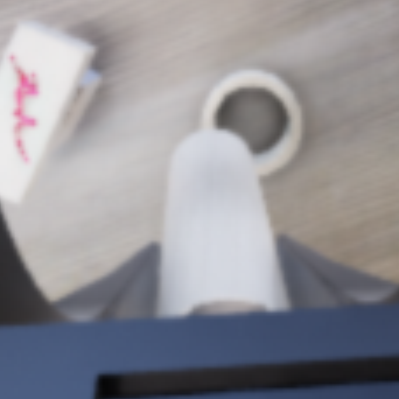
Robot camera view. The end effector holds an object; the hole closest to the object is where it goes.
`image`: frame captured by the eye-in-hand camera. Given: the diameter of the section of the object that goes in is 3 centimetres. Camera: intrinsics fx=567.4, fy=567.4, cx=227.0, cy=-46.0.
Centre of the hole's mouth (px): (251,125)
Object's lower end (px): (212,170)
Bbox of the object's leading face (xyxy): [170, 128, 254, 211]
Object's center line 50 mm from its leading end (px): (217,251)
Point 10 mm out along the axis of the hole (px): (252,130)
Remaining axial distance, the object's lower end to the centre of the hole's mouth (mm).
Hard to tell from nearly end-on: about 22 to 48 mm. A side view would settle it.
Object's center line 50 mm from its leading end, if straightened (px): (204,227)
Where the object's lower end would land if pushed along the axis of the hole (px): (216,143)
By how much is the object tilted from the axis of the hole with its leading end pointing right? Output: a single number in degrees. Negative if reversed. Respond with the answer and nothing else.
-4
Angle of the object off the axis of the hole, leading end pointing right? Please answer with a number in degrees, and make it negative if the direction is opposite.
-4
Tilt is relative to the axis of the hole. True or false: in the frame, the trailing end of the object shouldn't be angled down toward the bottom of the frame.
True
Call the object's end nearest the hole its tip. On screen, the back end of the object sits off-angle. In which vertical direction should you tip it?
Up
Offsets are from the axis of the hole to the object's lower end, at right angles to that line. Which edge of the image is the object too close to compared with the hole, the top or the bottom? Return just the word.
bottom
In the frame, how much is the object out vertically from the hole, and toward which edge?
7 mm, toward the bottom edge
